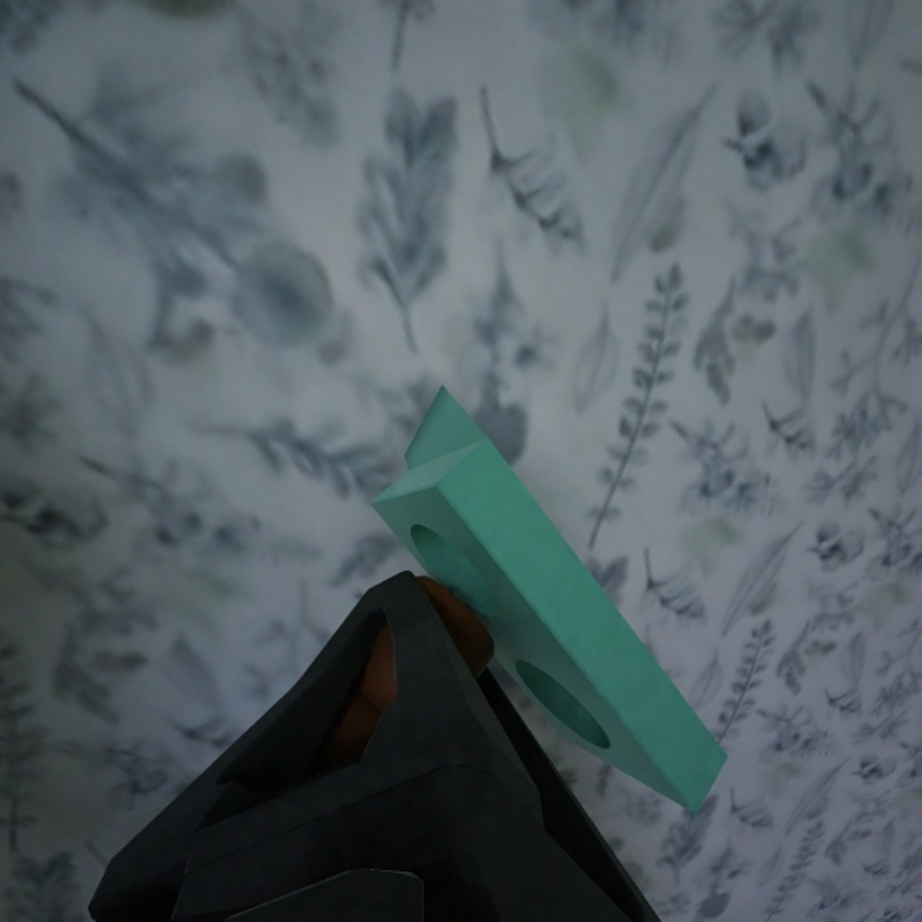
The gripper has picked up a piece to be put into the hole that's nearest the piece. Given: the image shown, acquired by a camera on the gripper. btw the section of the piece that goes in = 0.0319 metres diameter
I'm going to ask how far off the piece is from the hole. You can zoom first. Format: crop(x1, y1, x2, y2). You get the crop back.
crop(270, 420, 700, 850)
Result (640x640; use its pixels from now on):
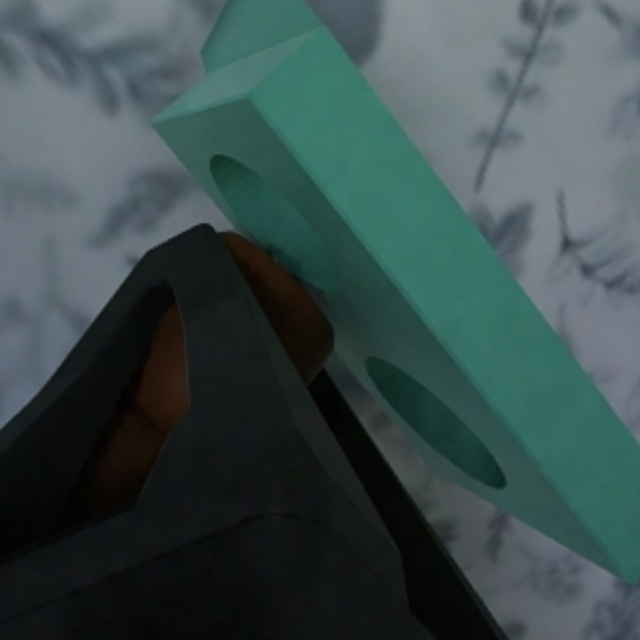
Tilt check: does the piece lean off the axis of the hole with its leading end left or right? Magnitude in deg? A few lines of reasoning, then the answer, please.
Leading end at (278, 283)
50 mm back along its center line: (76, 510)
If it were straight, that would be at (70, 505)
The difference has a component of 7.9 px right
At about 6.23 px/mm, that's 7.9 / 6.23 = 1.3 mm
Its tail end leans asin(1.3 / 50) = 1° that way, so its leading end points left
So: 1° left
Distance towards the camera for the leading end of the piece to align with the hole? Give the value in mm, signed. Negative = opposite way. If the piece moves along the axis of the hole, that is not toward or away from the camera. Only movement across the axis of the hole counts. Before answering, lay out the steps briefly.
Leading end at (278, 283), hole at (272, 224)
Gap along the axis ≈ 3.8 mm
Pushed straight in, it lands at (292, 269)
Its miss has a component of 17.3 px away from the camera
Scale that way ≈ 1.37 px/mm
Offset = 17.3 / 1.37 = 12.6 mm
So: 12.6
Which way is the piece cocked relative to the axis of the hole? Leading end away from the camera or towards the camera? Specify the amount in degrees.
2° towards
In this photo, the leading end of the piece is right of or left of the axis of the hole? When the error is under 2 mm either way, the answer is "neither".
Right
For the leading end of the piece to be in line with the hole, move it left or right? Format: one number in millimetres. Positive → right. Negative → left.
-8.4
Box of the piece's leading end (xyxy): [222, 226, 339, 341]
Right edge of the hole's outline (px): (338, 291)
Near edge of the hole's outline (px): (289, 202)
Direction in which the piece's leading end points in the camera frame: [0.67, -0.64, 0.38]
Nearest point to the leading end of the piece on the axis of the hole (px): (257, 239)
